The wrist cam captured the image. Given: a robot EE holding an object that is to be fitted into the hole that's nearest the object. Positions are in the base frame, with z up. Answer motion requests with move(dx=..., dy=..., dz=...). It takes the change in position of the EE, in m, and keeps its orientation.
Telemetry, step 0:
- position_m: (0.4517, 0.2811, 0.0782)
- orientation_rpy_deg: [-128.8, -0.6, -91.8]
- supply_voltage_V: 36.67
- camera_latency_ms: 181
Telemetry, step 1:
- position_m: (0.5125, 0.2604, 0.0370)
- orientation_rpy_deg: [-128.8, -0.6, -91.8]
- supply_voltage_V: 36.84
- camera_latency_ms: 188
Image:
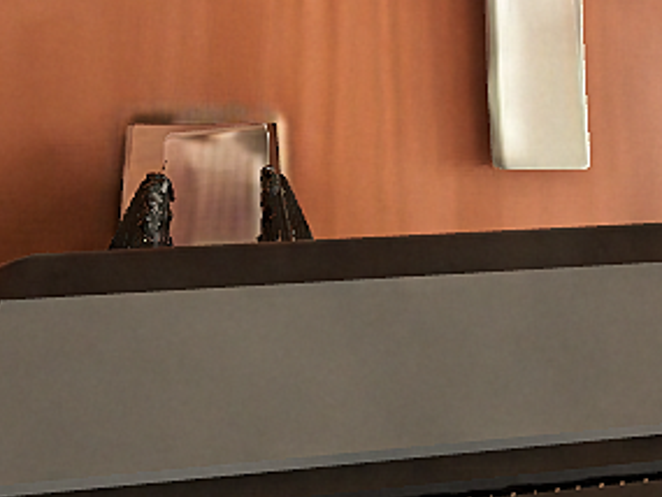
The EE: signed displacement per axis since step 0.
(0.0608, -0.0207, -0.0412)

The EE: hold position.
move(dx=0.0000, dy=0.0000, dz=0.0000)
